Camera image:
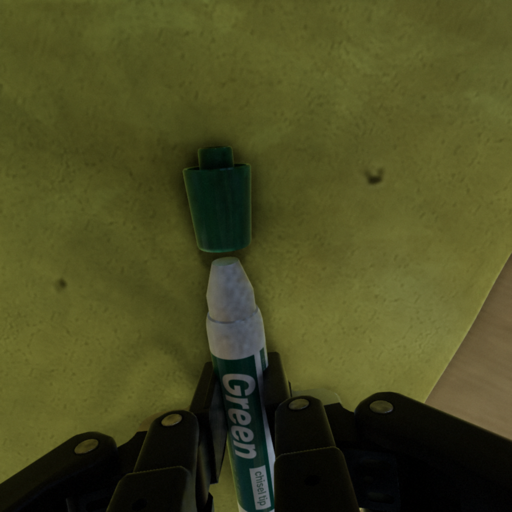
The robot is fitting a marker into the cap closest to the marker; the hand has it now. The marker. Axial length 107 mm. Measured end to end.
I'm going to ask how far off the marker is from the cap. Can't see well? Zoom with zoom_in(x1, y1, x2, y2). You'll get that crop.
zoom_in(160, 200, 370, 410)
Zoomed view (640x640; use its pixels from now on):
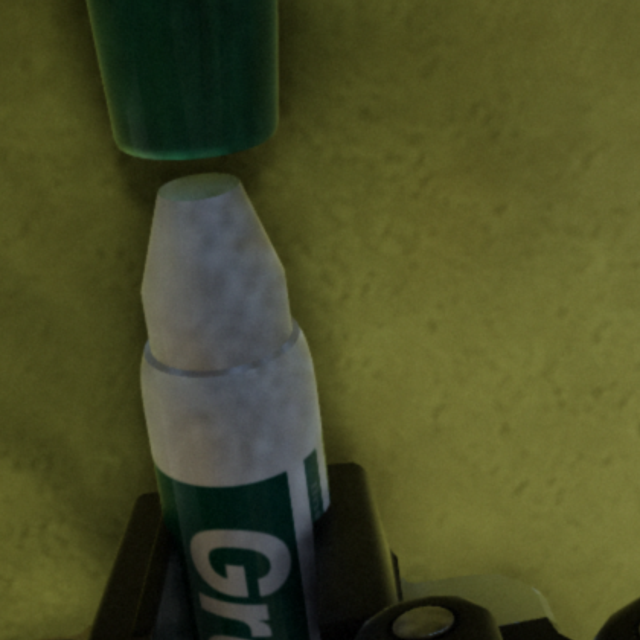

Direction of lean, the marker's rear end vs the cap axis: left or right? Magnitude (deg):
3° right

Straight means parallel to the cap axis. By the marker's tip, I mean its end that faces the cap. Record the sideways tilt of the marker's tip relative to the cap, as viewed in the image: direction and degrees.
Left, 3°

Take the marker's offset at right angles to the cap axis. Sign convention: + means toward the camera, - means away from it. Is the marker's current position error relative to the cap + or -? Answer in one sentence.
The error is +.

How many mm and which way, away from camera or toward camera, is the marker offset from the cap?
3 mm toward the camera.

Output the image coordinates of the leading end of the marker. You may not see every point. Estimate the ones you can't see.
[198, 186]

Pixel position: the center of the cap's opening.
[197, 135]

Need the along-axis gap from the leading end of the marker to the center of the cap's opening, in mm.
4

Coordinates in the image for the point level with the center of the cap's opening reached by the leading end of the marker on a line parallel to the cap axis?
[194, 144]

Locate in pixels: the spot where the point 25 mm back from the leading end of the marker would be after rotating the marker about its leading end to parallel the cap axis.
[222, 414]

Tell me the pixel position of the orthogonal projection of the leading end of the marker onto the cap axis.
[201, 176]
